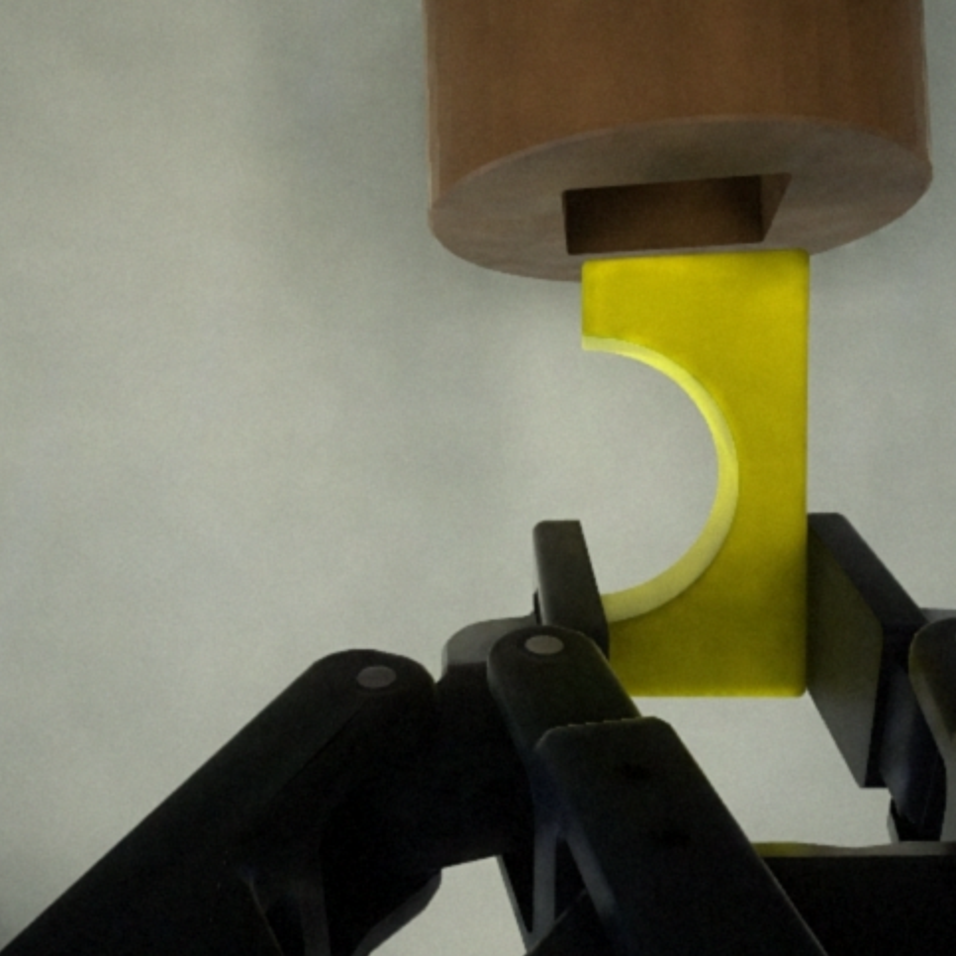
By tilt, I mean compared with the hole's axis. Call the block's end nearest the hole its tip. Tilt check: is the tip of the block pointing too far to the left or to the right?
right
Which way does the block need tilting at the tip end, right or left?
Left
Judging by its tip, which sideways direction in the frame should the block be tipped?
Left
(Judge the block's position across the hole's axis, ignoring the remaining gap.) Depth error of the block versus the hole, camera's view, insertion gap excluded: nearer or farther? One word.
nearer
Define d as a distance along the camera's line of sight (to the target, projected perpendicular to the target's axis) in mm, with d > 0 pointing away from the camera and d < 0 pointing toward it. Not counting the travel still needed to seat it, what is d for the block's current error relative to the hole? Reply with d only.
-12.7
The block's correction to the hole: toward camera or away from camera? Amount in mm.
Away from camera, 12.7 mm.
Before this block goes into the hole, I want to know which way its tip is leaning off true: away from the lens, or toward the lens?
Toward the lens
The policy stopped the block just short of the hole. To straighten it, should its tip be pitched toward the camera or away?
Its tip should be pitched away from the camera.
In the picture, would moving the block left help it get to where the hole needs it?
Yes
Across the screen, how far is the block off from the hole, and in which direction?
2.0 mm to the right
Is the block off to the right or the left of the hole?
It's off to the right.
